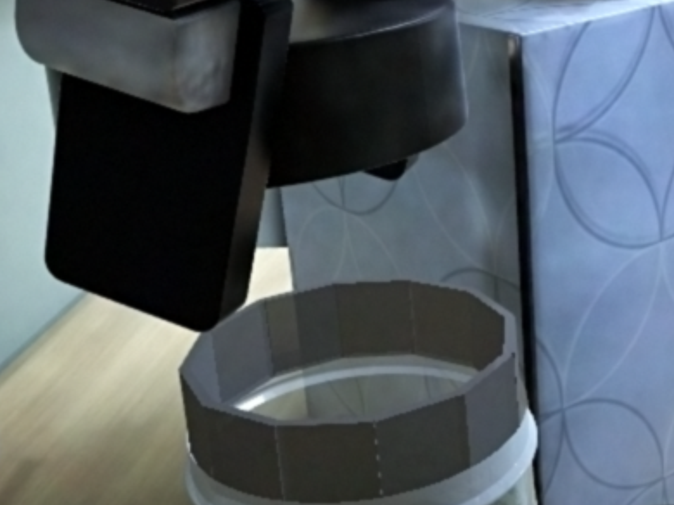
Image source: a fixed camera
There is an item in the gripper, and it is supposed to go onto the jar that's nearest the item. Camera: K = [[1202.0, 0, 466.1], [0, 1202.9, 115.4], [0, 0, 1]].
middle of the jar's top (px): (351, 341)
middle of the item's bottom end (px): (269, 135)
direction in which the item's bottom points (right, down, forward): [0.09, 0.97, 0.23]
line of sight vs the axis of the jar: 65°
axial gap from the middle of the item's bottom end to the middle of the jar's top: 29.4 mm
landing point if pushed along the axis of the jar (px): (294, 346)

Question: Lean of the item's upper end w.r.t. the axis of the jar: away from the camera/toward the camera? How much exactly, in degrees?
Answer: away, 1°

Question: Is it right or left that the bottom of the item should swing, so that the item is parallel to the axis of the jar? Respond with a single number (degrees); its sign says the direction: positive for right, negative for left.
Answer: -1

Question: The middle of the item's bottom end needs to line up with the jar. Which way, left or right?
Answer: right

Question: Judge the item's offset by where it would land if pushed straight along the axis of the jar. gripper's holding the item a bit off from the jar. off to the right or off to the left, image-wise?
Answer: to the left
